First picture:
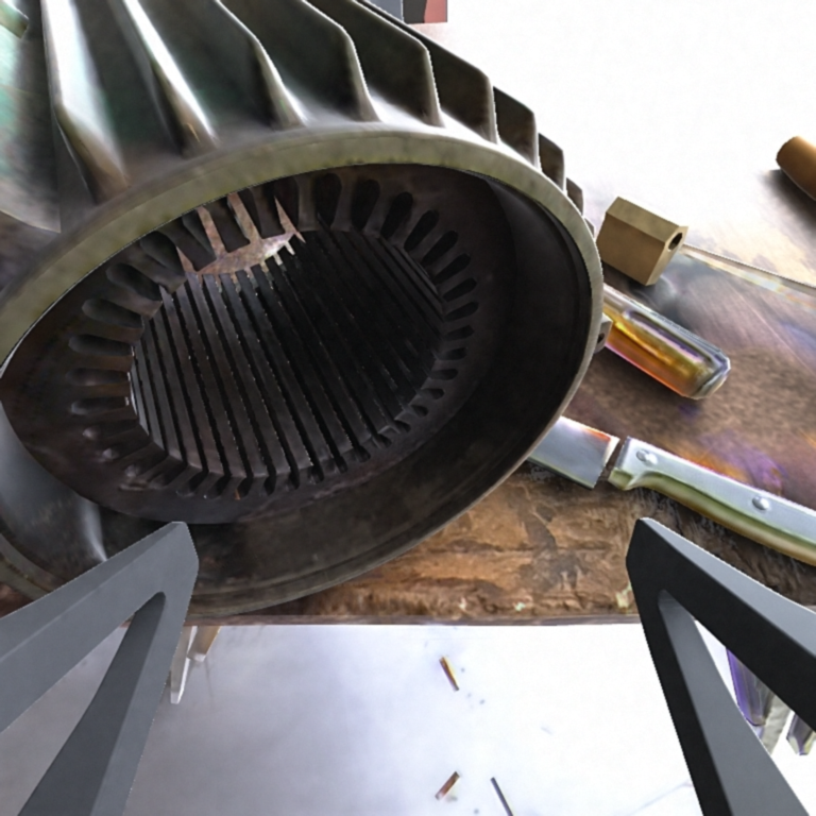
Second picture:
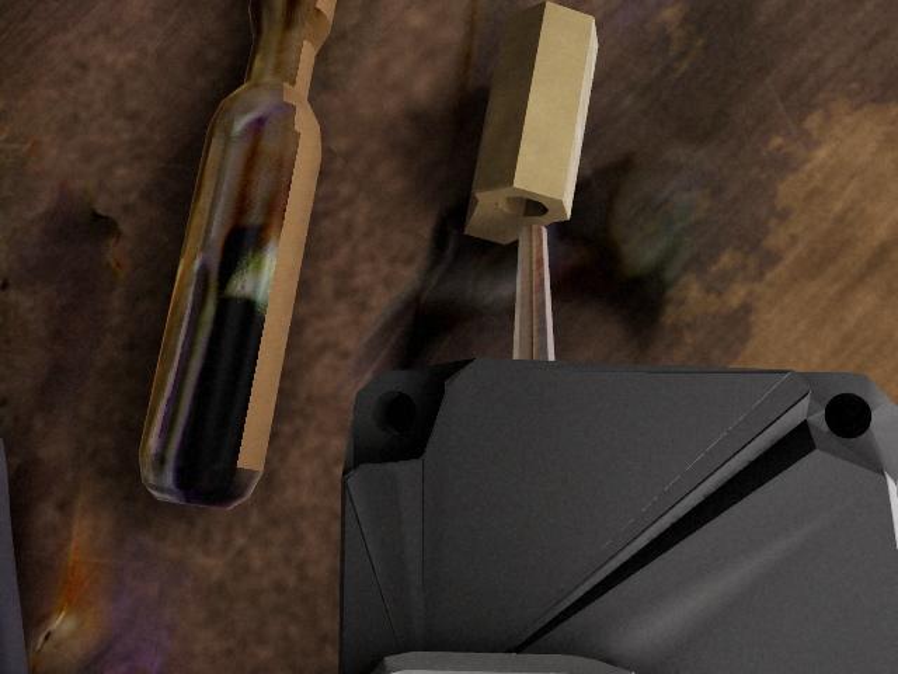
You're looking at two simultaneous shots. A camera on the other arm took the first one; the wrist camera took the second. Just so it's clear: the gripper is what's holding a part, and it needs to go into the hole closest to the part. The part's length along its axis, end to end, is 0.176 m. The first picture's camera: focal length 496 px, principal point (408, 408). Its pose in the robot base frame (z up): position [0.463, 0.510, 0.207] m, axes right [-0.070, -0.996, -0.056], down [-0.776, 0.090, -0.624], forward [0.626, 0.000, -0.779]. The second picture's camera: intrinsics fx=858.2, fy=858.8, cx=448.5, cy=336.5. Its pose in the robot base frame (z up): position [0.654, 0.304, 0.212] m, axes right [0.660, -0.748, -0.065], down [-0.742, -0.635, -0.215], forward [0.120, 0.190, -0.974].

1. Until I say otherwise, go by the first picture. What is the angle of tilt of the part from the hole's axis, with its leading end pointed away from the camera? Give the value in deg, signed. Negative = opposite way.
-8.1

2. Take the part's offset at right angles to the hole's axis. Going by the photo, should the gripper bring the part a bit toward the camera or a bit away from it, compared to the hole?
A bit toward the camera, 4 mm.

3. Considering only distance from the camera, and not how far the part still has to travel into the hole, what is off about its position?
It is too far from the camera

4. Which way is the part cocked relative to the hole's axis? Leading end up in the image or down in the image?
Down

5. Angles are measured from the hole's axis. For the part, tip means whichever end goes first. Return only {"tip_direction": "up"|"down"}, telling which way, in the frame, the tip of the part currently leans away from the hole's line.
{"tip_direction": "down"}
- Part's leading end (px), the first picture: (681, 247)
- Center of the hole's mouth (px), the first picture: (675, 242)
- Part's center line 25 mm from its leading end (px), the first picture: (724, 264)
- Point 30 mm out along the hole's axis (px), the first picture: (722, 266)
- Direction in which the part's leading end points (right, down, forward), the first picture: [-0.70, -0.53, 0.48]
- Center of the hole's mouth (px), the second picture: (522, 207)
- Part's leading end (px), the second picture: (532, 229)
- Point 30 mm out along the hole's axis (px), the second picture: (498, 338)
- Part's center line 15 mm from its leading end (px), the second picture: (533, 294)
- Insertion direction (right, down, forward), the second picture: [0.18, -0.96, 0.20]
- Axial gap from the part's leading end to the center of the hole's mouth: 3 mm
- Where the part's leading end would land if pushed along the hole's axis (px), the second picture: (535, 214)
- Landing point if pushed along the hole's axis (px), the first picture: (676, 245)
